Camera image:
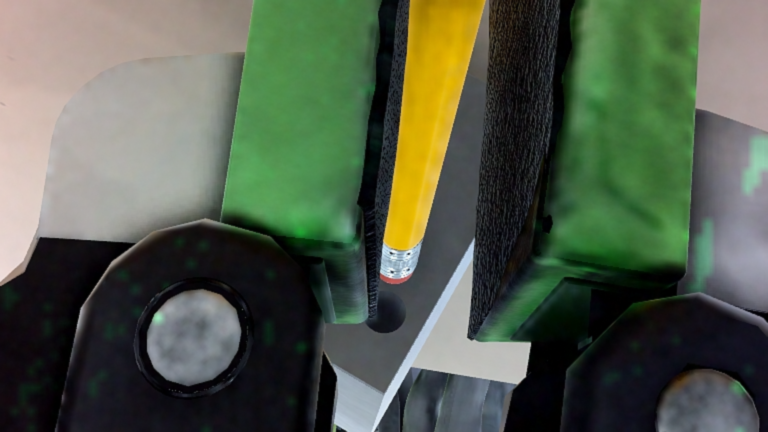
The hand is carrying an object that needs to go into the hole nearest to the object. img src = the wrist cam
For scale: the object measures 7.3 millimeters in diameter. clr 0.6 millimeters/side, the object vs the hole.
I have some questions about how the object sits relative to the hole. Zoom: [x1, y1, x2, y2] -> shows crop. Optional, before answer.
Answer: [260, 210, 480, 430]
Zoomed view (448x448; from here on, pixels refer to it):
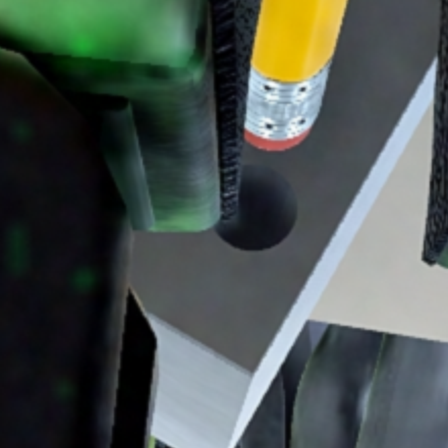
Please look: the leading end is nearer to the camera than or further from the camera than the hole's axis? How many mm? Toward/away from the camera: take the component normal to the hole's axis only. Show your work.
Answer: Leading end at (273, 117), hole at (252, 207)
Gap along the axis ≈ 18.5 mm
Pushed straight in, it lands at (256, 186)
Its miss has a component of 20.7 px further from the camera
Scale that way ≈ 10.19 px/mm
Offset = 20.7 / 10.19 = 2.0 mm
Final answer: 2.0 mm further
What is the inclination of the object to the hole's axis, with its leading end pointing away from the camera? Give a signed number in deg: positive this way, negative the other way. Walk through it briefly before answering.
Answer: Leading end at (273, 117)
20 mm back along its center line: (292, 21)
If it were straight, that would be at (296, 20)
The difference has a component of 1.4 px nearer to the camera
At about 12.4 px/mm, that's 1.4 / 12.4 = 0.1 mm
Its rear end leans asin(0.1 / 20) = 0° that way
Final answer: 0
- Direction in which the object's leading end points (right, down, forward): [-0.06, 0.41, 0.91]
